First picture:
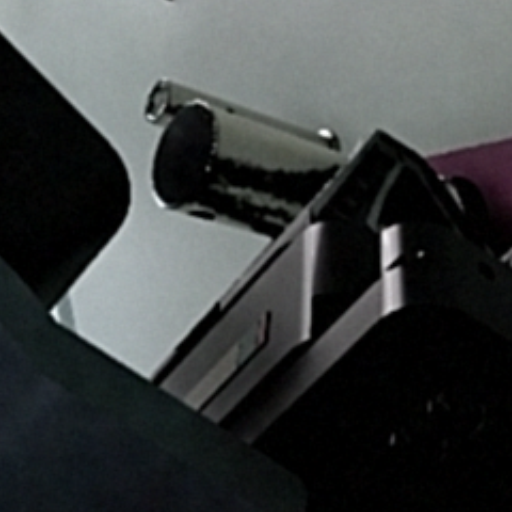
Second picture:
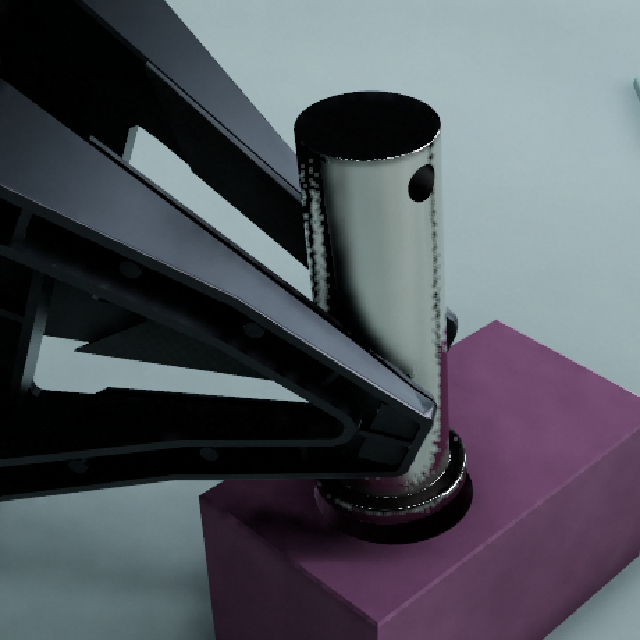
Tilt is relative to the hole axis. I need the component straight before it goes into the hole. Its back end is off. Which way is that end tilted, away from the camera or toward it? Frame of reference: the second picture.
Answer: Toward the camera.
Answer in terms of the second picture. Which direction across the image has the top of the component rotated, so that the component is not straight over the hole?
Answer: Left
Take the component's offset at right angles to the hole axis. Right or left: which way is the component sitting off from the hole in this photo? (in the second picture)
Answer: left
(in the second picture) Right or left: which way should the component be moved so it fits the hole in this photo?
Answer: right
